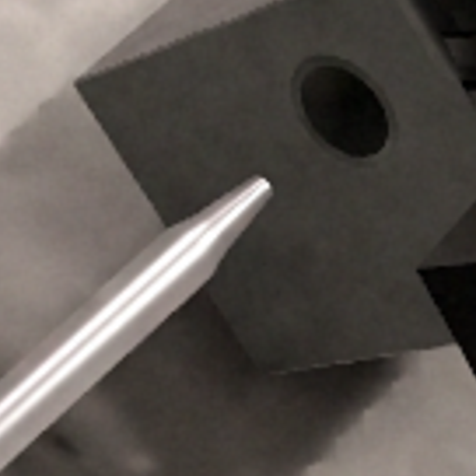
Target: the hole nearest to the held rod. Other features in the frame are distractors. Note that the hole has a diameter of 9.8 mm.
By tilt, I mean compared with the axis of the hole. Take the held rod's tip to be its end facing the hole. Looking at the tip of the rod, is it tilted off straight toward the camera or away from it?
Toward
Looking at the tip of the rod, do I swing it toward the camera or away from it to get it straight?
Away
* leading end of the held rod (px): (262, 186)
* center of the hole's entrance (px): (343, 111)
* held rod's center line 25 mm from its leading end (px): (69, 362)
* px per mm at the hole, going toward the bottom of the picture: 10.9
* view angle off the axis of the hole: 51°
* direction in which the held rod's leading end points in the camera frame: [0.70, -0.66, 0.27]
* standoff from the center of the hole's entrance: 12.4 mm
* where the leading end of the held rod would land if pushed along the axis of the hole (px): (343, 109)
